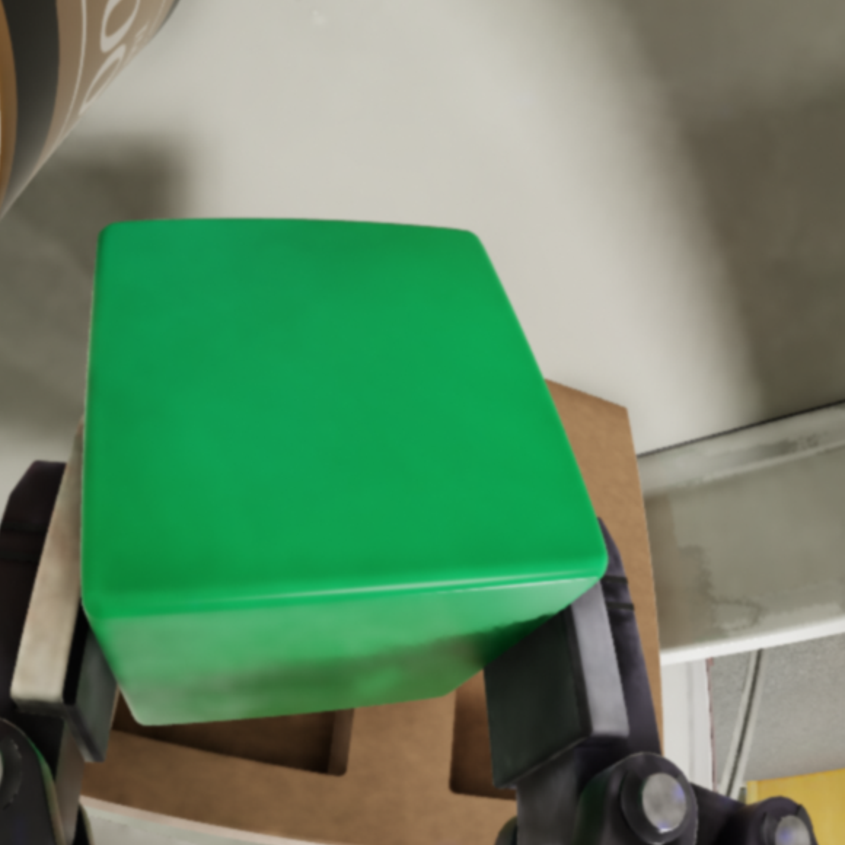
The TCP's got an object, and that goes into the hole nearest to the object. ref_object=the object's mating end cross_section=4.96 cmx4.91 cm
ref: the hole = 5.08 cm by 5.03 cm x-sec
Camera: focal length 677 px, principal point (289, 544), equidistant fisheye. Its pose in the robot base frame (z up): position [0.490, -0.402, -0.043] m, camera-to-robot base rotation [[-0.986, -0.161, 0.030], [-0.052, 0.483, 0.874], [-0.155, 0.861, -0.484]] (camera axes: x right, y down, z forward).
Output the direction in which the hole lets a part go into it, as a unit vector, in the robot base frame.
[0.14, 0.99, 0.00]
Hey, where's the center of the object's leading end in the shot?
(277, 566)
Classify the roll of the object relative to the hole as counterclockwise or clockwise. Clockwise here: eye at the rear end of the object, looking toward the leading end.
Counterclockwise
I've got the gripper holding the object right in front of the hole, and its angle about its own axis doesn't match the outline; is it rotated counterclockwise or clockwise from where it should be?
It's rotated 16° counterclockwise from where it should be.
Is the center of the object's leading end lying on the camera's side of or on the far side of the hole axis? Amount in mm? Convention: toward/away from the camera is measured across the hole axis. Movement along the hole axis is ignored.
Camera's side, 0.1 mm
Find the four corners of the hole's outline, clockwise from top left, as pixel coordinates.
(159, 510), (372, 559), (345, 777), (100, 727)
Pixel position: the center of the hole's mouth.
(246, 638)
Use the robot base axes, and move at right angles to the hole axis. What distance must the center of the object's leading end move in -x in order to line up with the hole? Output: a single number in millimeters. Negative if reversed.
-0.6
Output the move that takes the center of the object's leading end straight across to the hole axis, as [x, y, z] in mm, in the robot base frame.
[0.6, -0.1, -0.2]
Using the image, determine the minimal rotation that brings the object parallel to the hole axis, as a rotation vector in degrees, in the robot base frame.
[2, 0, -4]
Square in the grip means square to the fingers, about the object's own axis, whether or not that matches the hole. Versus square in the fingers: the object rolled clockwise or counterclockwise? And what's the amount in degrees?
Counterclockwise, 10°
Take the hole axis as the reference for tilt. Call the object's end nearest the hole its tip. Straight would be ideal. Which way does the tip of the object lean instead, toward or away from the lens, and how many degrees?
Away from the lens, 3°
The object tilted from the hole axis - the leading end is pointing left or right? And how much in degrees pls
Right, 3°
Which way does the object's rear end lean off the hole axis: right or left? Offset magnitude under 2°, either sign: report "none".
Left
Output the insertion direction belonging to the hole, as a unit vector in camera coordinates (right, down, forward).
[-0.19, 0.46, 0.87]
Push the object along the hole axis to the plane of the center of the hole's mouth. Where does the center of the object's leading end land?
(248, 639)
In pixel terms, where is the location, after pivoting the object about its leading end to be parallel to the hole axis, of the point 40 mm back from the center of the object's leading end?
(338, 413)
